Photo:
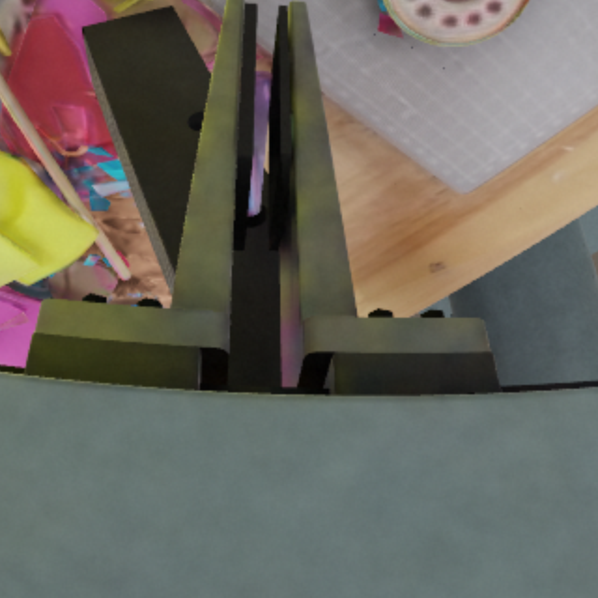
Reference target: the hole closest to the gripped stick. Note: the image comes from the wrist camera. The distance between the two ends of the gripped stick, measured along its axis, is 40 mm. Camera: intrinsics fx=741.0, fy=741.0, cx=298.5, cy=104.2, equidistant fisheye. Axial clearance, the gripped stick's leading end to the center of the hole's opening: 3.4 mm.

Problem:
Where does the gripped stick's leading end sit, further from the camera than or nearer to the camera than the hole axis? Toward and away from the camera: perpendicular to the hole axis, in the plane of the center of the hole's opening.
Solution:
nearer

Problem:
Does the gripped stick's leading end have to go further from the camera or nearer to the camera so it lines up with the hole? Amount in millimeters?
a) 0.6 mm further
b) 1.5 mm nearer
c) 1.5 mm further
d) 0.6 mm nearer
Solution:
c

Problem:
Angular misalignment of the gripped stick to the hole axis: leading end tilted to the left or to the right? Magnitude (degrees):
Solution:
5 deg left

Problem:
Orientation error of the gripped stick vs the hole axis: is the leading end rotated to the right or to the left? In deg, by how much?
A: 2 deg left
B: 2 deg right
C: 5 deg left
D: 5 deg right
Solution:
C

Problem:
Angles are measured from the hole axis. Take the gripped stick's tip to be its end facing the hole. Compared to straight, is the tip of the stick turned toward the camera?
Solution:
Yes

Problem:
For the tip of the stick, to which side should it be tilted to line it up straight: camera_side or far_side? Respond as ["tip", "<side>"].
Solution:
["tip", "far_side"]

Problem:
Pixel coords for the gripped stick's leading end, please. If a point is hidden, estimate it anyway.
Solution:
(249, 210)

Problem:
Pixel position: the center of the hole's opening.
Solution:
(251, 214)

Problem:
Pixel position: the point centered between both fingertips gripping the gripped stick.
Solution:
(261, 51)

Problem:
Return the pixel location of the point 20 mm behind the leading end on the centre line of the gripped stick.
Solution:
(254, 146)

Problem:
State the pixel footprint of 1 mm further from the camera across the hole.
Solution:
2.8

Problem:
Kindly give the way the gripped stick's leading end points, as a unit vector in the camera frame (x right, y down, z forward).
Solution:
[-0.10, 0.89, 0.45]

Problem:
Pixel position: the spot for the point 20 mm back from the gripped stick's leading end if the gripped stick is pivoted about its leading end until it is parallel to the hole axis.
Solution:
(247, 158)

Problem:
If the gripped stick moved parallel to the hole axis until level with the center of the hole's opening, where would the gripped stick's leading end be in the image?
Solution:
(249, 218)

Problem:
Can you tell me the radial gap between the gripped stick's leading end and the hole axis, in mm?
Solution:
1.6
